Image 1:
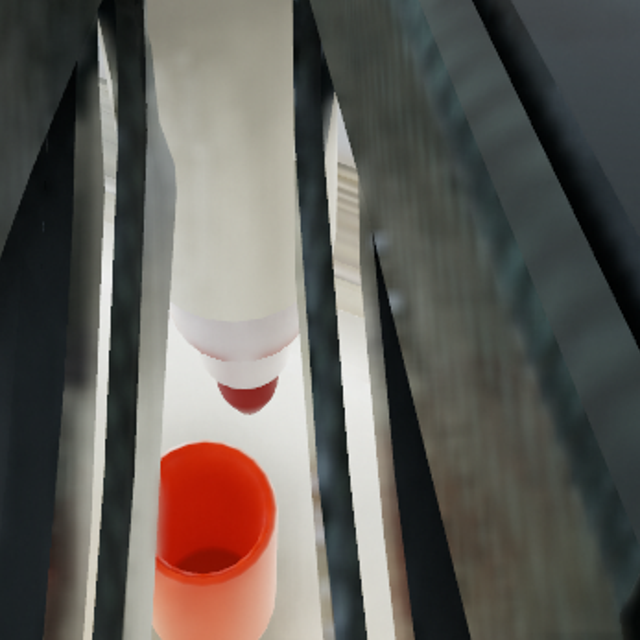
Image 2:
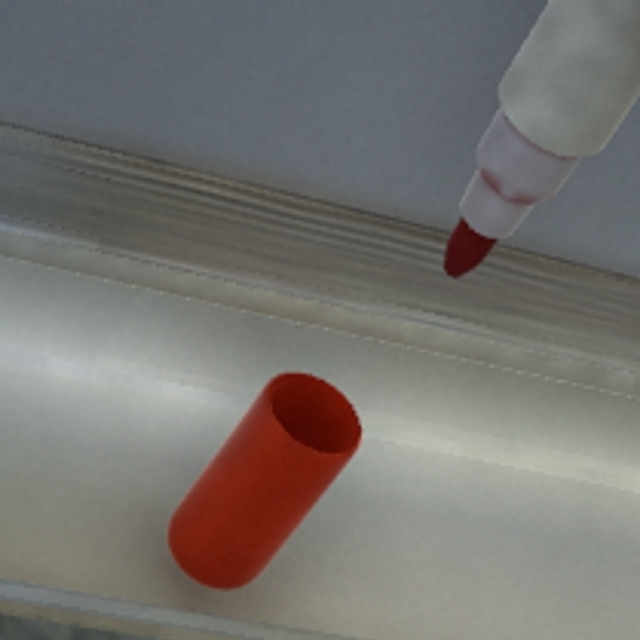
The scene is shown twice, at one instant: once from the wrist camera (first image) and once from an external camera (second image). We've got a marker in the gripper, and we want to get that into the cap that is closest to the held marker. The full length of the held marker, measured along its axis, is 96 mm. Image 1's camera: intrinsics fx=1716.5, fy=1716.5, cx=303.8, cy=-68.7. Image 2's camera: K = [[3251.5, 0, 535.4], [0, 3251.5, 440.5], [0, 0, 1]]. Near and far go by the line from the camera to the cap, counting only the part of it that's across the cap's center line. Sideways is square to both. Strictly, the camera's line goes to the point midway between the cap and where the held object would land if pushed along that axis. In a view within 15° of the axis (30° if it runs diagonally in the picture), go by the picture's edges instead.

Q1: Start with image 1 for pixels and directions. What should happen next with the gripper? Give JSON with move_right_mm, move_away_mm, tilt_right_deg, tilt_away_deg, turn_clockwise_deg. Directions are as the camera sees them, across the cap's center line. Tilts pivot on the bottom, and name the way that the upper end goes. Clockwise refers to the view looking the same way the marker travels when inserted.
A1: {"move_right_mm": -3.7, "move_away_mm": 0.5, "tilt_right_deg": 0, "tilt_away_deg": -5, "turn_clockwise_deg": 0}
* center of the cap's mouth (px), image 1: [203, 509]
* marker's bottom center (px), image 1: [249, 403]
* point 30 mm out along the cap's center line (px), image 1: [182, 343]
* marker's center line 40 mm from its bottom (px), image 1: [218, 5]
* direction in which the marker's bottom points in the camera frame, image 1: [0.01, 0.66, 0.75]
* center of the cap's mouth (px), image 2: [314, 414]
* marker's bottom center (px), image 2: [450, 273]
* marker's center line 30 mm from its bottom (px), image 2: [603, 34]
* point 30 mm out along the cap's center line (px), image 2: [471, 212]
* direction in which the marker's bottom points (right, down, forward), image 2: [-0.45, 0.66, 0.60]
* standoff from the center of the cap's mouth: 21 mm
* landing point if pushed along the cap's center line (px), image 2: [343, 409]
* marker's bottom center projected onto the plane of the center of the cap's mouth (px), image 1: [255, 510]
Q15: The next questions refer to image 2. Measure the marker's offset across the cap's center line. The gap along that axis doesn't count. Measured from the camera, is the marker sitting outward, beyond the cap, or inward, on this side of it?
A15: Outward
